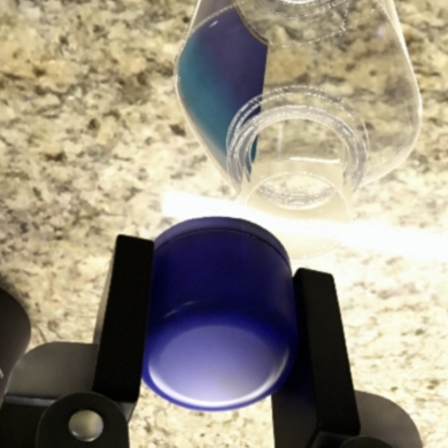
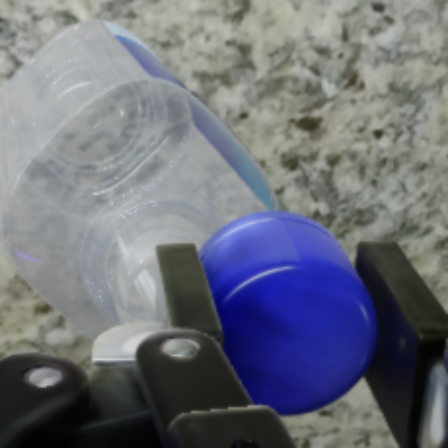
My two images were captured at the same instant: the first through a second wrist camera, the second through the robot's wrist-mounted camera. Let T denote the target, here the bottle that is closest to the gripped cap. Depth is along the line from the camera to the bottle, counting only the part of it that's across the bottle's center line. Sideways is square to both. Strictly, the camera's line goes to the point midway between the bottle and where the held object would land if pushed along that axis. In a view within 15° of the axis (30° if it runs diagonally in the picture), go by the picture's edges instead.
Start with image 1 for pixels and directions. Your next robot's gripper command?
Tilt the gripped cap's rear end 6.0° left, pivoting on its leading end. Shift the gripped cap 16 mm right and 5 mm towards the camera. Then guide it straight on.
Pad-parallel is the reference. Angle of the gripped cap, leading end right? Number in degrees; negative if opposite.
-0.2
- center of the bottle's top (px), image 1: (295, 215)
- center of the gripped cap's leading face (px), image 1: (216, 273)
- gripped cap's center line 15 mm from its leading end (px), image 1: (216, 329)
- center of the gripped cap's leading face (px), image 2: (268, 287)
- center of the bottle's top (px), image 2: (179, 304)
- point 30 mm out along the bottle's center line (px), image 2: (212, 373)
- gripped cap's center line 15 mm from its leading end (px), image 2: (283, 323)
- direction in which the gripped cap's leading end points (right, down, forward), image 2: [-0.04, -0.39, 0.92]
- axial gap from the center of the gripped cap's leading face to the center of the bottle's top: 14 mm
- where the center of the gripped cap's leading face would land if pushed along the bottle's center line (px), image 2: (248, 259)
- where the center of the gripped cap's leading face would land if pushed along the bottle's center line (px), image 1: (223, 228)
